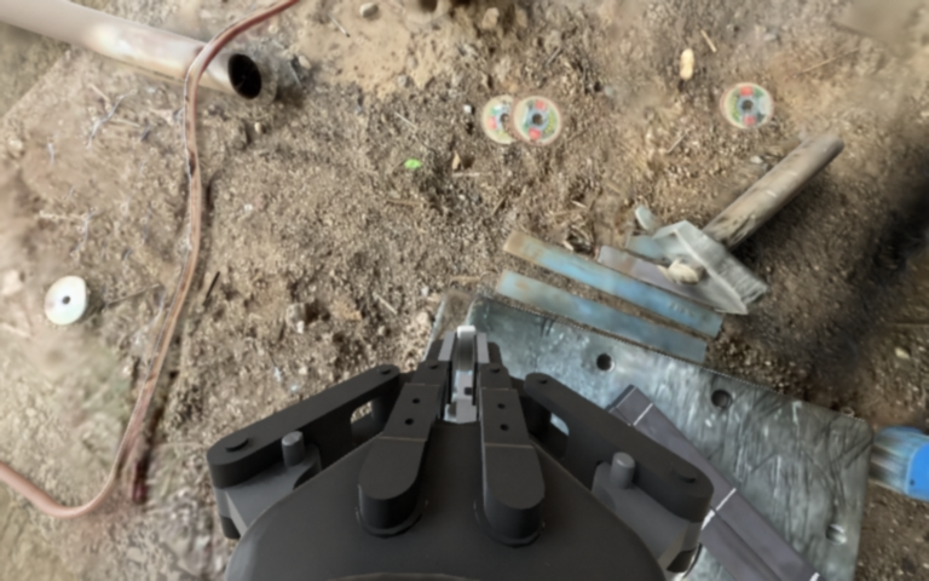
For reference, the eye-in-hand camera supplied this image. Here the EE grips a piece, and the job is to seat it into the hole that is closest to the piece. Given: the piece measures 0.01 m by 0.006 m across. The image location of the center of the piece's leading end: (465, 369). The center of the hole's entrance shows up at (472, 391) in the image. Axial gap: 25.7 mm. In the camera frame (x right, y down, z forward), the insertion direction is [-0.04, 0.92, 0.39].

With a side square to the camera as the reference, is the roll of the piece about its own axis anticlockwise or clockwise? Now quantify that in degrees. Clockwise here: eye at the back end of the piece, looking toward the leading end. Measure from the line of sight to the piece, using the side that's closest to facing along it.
12° anticlockwise

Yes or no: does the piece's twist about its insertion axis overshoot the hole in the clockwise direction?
No

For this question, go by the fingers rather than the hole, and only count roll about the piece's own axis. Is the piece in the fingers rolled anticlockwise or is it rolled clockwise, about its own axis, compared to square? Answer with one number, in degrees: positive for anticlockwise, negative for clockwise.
+13

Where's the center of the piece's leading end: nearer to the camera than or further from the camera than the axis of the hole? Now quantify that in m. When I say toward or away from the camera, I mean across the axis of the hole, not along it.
0.010 m nearer

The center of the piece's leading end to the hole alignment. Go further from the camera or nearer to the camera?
Further
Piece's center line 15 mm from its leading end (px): (466, 347)
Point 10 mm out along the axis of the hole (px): (473, 379)
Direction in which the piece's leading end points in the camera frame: [-0.03, 0.92, 0.39]
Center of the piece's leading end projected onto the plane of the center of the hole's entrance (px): (463, 402)
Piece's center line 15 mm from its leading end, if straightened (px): (466, 347)
